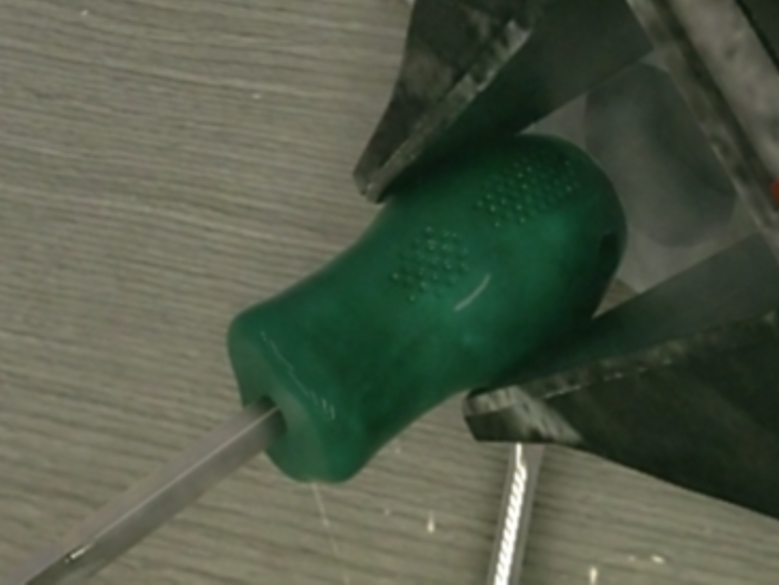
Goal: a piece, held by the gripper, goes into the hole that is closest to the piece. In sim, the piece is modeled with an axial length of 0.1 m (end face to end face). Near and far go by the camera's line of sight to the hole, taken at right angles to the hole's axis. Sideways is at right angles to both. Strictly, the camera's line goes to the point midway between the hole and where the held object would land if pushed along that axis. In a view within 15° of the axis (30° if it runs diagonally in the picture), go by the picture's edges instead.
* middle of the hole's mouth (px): (655, 156)
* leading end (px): (575, 198)
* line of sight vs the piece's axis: 53°
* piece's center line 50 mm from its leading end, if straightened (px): (329, 347)
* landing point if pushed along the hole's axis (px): (640, 158)
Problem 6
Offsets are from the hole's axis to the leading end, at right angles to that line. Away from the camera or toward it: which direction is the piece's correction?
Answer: Toward the camera.
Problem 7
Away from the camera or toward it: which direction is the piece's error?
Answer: Away from the camera.
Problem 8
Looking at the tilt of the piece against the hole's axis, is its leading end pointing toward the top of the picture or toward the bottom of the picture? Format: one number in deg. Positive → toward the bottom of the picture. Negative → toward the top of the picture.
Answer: -3
